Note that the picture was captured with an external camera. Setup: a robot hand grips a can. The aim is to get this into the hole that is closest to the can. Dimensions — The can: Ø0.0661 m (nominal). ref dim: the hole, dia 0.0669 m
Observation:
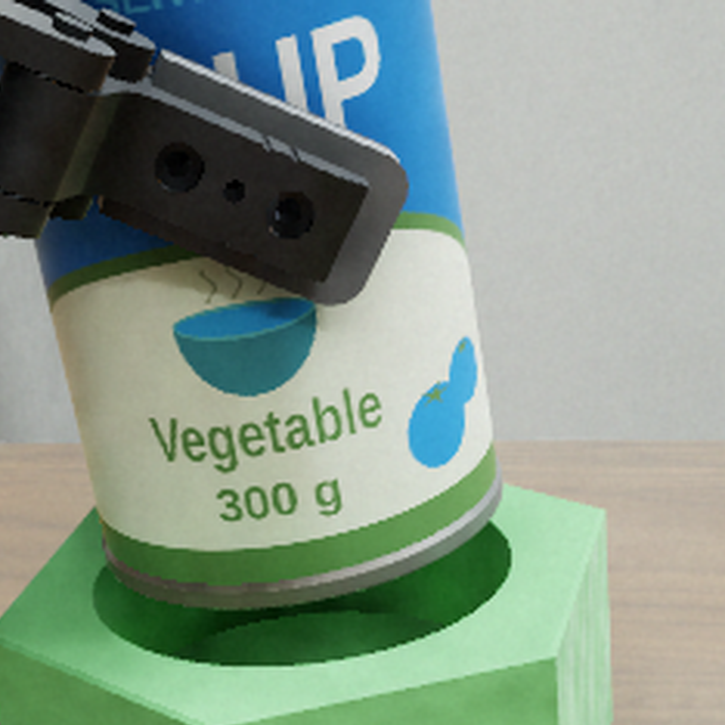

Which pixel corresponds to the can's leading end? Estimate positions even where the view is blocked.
[301, 515]
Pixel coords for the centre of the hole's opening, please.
[299, 569]
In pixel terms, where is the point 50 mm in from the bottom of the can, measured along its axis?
[245, 221]
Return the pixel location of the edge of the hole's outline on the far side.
[291, 490]
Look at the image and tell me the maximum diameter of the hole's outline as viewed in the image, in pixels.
421 px
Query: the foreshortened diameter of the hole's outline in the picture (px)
174 px
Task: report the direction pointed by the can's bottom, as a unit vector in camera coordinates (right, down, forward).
[0.20, 0.87, 0.45]
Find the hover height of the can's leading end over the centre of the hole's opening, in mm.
4 mm
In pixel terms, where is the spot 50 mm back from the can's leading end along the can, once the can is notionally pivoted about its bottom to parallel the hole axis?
[270, 216]
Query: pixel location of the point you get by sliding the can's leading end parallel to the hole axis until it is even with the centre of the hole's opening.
[303, 535]
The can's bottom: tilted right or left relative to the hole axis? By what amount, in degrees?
Right, 4°
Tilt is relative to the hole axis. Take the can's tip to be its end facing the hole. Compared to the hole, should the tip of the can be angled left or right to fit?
Left.
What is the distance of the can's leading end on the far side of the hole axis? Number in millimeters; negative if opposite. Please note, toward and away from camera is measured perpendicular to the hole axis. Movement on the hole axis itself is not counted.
13
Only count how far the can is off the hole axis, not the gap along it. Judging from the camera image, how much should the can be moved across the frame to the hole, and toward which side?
1 mm toward the left
